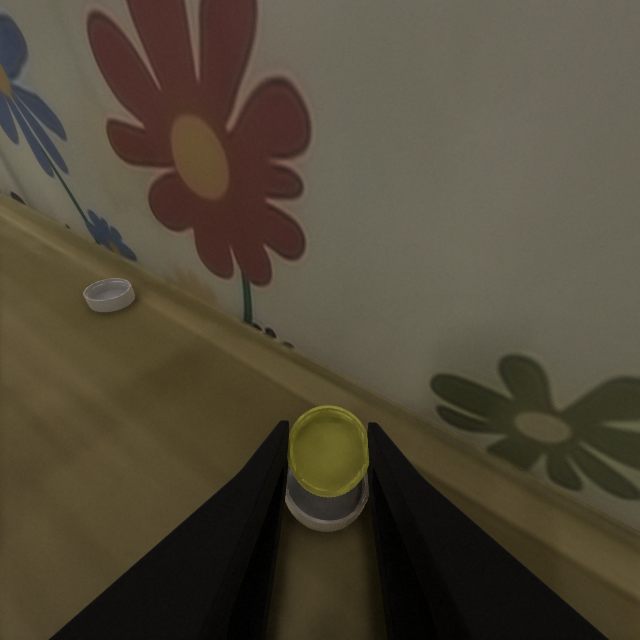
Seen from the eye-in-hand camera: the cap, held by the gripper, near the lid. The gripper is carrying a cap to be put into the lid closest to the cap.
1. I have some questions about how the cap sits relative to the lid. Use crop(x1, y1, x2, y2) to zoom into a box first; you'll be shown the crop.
crop(200, 360, 390, 550)
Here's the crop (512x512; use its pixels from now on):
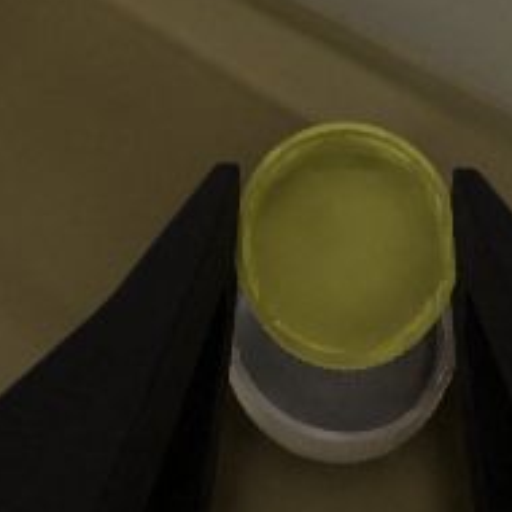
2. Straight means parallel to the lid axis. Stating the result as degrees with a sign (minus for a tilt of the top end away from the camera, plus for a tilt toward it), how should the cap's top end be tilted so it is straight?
-16°
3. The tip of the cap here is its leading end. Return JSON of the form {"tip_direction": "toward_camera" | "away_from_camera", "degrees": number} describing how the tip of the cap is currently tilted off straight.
{"tip_direction": "away_from_camera", "degrees": 16}
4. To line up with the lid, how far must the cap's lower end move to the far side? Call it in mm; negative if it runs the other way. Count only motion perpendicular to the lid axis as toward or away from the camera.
+3.7
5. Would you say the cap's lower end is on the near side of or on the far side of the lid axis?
near side
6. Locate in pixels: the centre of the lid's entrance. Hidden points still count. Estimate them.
(342, 300)
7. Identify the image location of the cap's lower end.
(344, 250)
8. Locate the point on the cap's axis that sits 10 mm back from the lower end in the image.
(346, 234)
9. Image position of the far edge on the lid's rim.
(362, 196)
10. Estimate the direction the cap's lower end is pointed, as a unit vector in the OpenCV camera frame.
[0.00, 0.58, 0.82]
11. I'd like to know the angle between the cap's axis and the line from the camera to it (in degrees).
11 deg
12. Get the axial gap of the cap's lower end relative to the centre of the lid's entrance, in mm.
23.7 mm
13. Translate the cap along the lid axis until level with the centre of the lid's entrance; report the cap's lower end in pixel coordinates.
(331, 321)
